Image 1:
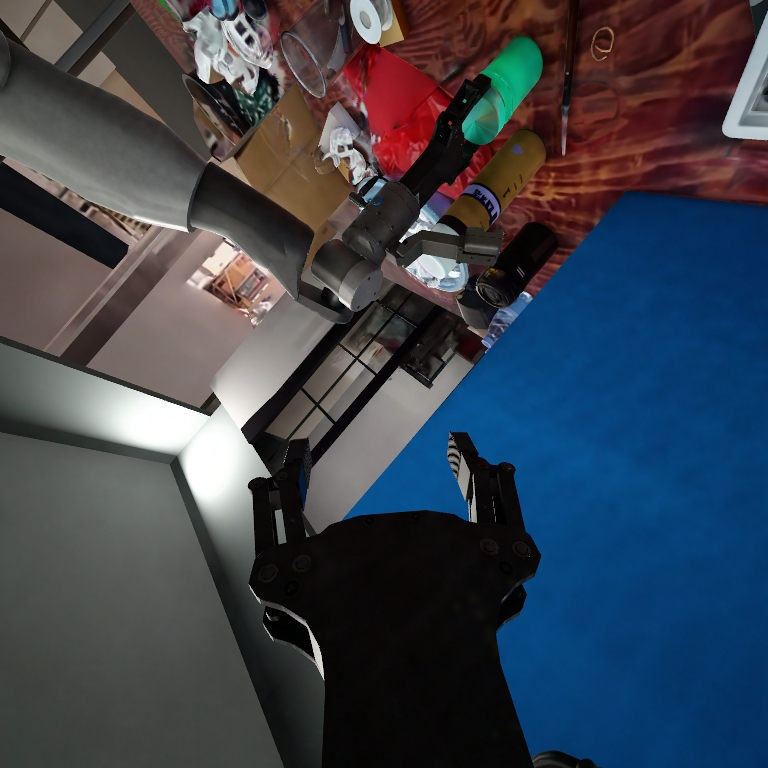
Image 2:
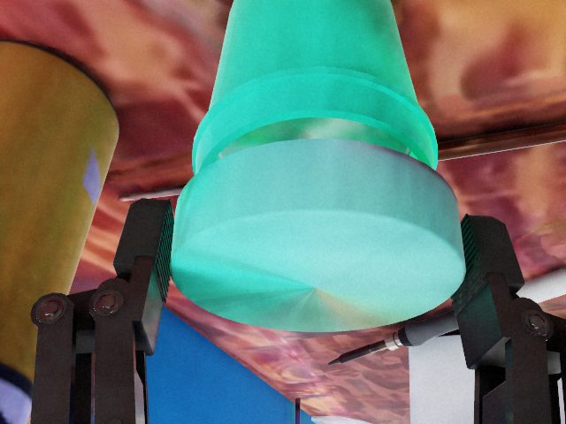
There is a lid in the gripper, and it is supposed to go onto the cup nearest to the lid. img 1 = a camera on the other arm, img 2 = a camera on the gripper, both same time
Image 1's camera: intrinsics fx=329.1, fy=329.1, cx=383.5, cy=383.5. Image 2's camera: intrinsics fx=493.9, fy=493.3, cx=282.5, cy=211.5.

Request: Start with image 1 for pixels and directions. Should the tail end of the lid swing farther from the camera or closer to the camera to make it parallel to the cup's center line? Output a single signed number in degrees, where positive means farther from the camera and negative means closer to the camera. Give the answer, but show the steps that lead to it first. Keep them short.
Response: If it were straight, the lid would be seen about 51° from end-on
It's seen about 48° from end-on
Its tail end leans 51 - 48 = 3° closer to the camera, so its leading end points farther from the camera
Answer: 3
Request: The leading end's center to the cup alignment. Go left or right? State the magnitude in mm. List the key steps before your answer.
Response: Leading end at (481, 111), cup at (486, 105)
Gap along the axis ≈ 9.1 mm
Pushed straight on, it lands at (486, 105)
Its miss has a component of 0.5 px left
Scale that way ≈ 0.86 px/mm
Offset = 0.5 / 0.86 = 0.6 mm
Answer: 0.6 mm right
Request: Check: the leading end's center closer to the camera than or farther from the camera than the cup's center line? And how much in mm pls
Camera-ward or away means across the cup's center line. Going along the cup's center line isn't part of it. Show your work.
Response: Image 1: leading end at (481, 111), cup at (486, 105)
Image 2: leading end at (314, 227), cup at (313, 200)
Let g be the gap along the axis, d the offset away from image 1's camera, and s the offset to the right in image 1
s ≈ -0.6 mm
In image 1 it looks 7.2 mm out along the axis: 0.77 g + 0.64 d = 7.2
In image 2 it looks 6.7 mm out along the axis: 0.78 g - 0.37 d + 0.5 s = 6.7
Solving: g = 9.1 mm, d = 0.3 mm
Answer: 0.3 mm farther
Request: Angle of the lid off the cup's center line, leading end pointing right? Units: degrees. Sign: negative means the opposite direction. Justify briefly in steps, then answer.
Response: Leading end at (481, 111)
10 mm back along its center line: (477, 117)
If it were straight, that would be at (476, 117)
The difference has a component of 0.7 px right
At about 0.86 px/mm, that's 0.7 / 0.86 = 0.8 mm
Its tail end leans asin(0.8 / 10) = 5° that way, so its leading end points left
Answer: -5
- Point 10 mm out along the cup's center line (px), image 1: (481, 111)
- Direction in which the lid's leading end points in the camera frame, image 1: [0.57, -0.82, 0.04]
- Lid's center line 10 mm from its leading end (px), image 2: (315, 265)
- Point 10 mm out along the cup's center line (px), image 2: (314, 232)
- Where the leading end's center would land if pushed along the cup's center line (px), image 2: (314, 198)
